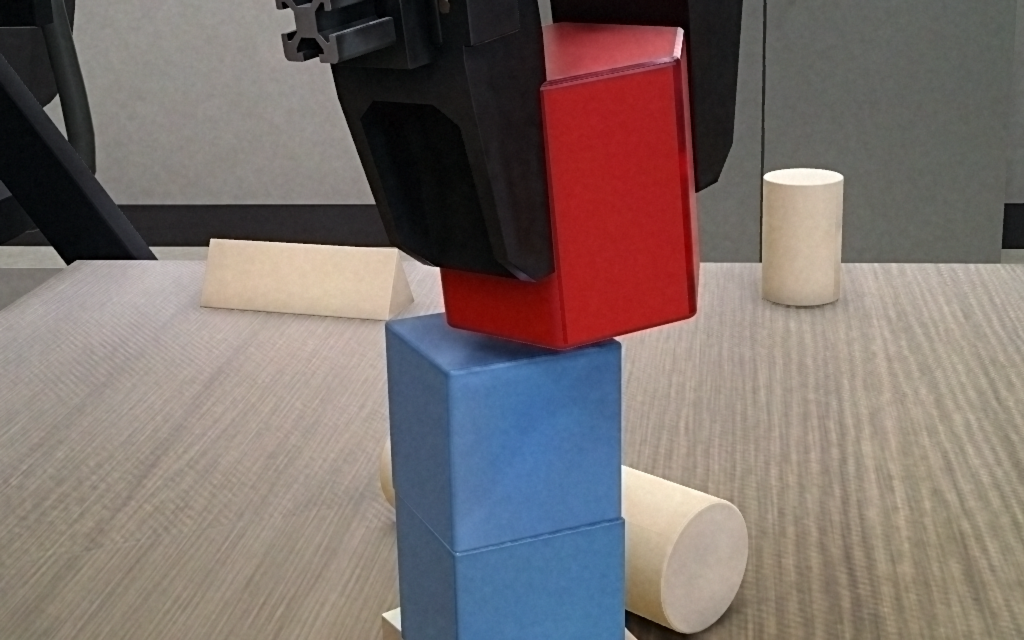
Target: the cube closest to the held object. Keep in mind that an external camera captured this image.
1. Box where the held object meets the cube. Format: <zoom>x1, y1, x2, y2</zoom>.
<zoom>300, 0, 910, 610</zoom>
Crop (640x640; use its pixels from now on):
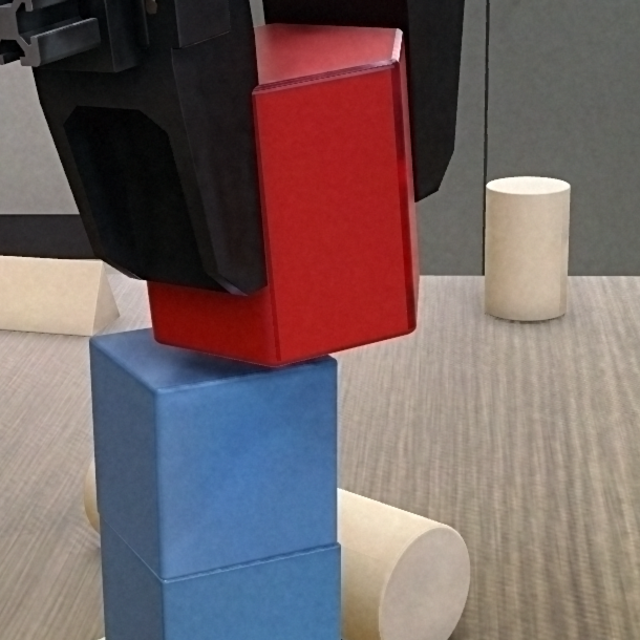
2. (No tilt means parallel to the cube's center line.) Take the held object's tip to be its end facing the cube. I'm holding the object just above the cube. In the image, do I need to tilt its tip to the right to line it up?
No
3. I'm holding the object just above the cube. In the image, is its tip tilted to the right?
Yes
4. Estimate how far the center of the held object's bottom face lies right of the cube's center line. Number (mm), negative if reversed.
12.7
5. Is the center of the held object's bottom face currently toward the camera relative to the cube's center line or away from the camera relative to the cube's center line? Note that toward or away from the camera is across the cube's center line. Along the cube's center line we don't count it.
toward
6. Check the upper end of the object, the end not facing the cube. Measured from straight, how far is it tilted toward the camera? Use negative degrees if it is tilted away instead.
4°
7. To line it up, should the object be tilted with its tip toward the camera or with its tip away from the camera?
Tilt it 4° with its tip toward the camera.
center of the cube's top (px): (209, 345)
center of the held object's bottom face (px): (290, 311)
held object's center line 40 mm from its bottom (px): (266, 55)
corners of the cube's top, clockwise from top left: (85, 336), (257, 308), (341, 356), (154, 389)
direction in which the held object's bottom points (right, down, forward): [0.10, 0.93, 0.37]
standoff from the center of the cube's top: 5.6 mm
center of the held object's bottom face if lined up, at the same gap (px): (208, 311)
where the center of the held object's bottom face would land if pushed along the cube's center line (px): (291, 345)
